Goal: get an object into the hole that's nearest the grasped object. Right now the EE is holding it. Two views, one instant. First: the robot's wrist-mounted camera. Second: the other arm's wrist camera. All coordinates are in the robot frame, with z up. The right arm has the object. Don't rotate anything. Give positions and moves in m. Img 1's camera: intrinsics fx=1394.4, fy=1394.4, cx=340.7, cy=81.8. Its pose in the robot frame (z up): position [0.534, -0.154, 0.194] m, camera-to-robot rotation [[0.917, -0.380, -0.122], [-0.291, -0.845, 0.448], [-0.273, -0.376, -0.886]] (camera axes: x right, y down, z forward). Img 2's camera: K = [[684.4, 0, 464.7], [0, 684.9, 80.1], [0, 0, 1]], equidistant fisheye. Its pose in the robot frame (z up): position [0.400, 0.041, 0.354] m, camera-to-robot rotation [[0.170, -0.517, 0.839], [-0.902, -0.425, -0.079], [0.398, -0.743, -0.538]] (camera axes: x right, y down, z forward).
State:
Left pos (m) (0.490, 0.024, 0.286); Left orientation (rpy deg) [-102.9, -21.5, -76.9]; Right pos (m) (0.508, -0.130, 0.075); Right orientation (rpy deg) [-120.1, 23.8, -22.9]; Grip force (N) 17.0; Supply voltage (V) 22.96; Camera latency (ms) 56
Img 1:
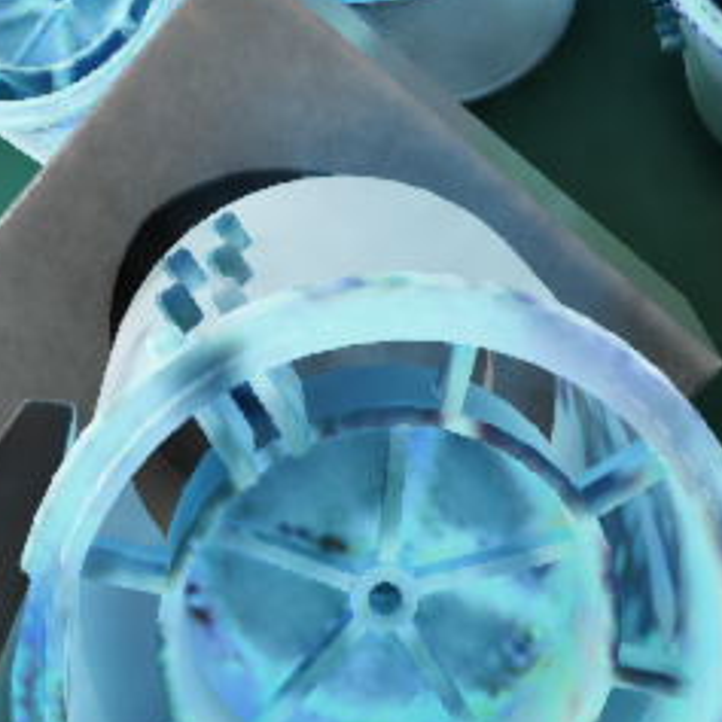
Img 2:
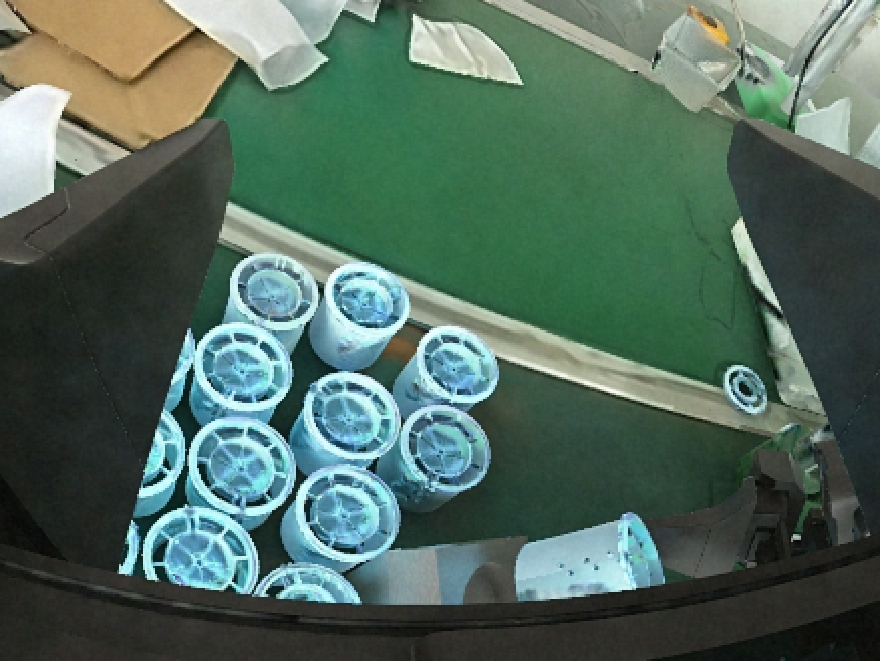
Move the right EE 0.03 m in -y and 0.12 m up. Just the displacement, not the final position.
(0.000, -0.030, 0.120)
